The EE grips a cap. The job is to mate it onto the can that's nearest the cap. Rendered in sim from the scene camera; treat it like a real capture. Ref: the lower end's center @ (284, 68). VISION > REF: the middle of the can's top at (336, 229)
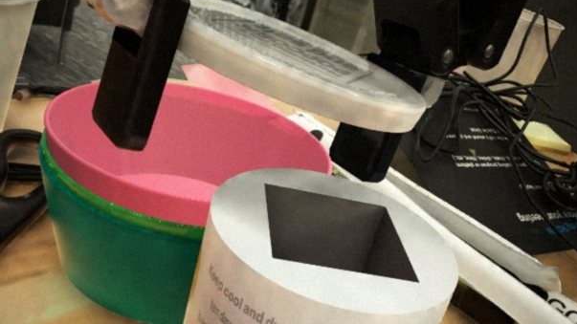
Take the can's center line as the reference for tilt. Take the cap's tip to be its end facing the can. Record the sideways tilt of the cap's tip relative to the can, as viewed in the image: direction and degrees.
Left, 6°
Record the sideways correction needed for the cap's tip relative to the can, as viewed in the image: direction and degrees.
Right, 6°
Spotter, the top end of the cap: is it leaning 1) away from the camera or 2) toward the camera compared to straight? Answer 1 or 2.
1
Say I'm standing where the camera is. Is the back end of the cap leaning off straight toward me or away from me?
Away
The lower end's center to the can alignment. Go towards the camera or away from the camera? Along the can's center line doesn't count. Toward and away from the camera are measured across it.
towards
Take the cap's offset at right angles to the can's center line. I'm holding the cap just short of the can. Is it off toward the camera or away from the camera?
It's off away from the camera.
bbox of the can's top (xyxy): [210, 167, 458, 313]
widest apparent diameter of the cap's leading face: 289 px
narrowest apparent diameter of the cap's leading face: 53 px
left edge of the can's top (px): (213, 191)
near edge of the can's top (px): (324, 303)
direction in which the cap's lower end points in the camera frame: [-0.38, 0.88, 0.28]
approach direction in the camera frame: [-0.27, 0.89, 0.38]
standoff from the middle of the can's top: 40.4 mm
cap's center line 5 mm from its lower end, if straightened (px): (289, 51)
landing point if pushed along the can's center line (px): (249, 195)
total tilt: 9°
